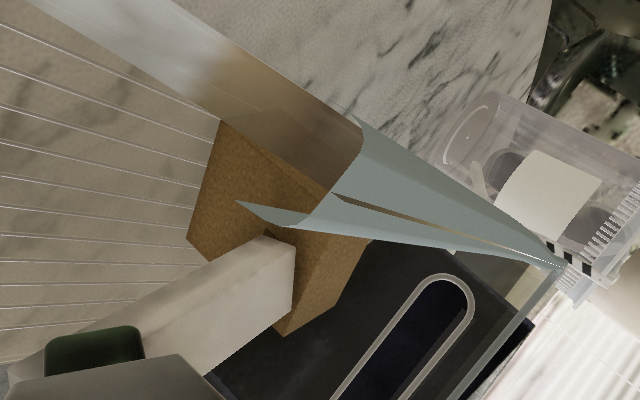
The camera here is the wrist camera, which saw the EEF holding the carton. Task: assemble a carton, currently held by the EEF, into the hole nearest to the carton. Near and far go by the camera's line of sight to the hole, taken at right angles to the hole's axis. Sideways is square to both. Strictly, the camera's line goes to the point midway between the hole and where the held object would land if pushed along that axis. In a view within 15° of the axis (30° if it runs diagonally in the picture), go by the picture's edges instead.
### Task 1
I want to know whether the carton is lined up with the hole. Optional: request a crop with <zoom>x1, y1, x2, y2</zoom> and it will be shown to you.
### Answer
<zoom>30, 60, 370, 400</zoom>
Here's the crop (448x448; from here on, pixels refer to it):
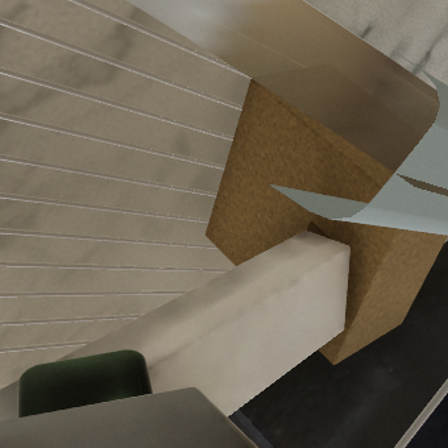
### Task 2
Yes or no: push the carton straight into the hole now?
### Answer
No. Swing the carton's rear end 4 deg up in the image and 6 deg farther from the camera, pivoting on its leading end. Turn it 20 deg clockwise, as seen from its rear end. Move the carton 2.6 mm up in the image and 5.9 mm farther from the camera. Then guide it straight in.
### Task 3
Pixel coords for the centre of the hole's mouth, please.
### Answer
(316, 274)
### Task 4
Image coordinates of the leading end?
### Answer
(325, 279)
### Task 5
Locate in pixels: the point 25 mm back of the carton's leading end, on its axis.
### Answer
(267, 316)
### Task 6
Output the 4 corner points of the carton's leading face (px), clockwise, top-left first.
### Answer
(305, 228), (352, 245), (345, 330), (301, 311)
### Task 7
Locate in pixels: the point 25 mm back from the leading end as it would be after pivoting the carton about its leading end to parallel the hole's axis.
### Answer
(258, 312)
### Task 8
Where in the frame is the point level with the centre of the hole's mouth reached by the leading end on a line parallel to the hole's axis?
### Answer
(332, 276)
